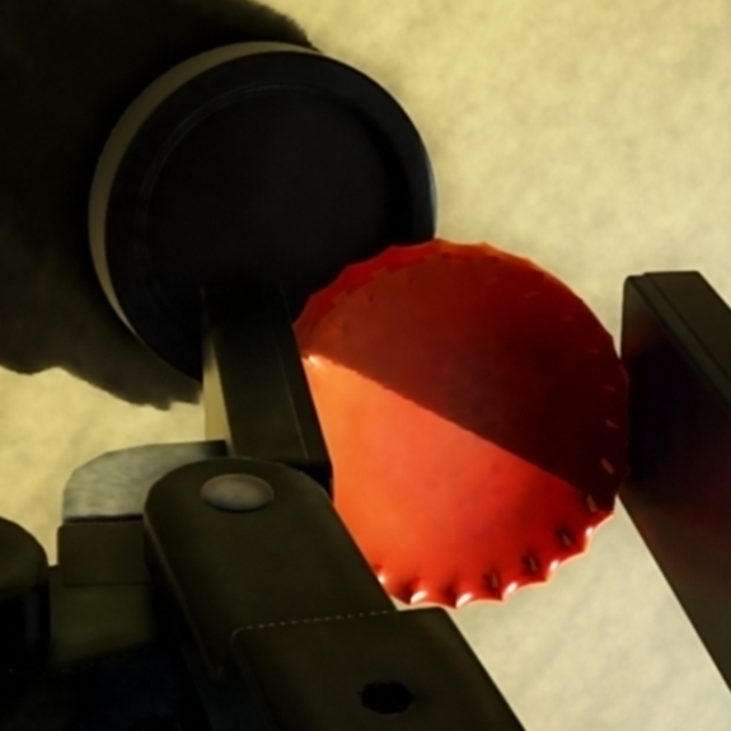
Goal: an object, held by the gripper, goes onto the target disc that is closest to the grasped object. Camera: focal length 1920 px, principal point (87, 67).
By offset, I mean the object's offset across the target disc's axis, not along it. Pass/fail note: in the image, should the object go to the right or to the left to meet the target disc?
To the left
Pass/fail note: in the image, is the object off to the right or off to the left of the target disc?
Off to the right
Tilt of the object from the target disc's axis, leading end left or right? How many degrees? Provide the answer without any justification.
Right, 13.3 degrees
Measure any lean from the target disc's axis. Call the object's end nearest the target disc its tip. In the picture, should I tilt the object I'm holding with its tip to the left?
Yes
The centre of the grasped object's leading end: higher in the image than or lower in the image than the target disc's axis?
Lower
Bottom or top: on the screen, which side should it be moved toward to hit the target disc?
top
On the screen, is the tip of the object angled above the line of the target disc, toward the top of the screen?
No
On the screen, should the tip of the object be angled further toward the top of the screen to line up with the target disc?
Yes
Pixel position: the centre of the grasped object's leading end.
(439, 411)
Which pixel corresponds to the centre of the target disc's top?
(276, 225)
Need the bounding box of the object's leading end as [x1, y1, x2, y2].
[260, 236, 617, 582]
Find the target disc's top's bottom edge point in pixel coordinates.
(273, 396)
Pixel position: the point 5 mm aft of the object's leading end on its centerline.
(450, 429)
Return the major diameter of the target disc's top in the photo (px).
355 px
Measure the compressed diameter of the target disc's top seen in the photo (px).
323 px
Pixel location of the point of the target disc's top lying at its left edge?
(104, 236)
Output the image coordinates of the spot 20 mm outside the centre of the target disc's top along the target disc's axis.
(360, 283)
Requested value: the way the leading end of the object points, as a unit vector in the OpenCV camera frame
[-0.02, -0.13, 0.99]
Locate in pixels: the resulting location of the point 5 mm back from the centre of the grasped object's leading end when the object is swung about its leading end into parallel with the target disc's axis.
(463, 430)
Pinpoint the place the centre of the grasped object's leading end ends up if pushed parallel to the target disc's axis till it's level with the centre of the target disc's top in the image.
(401, 382)
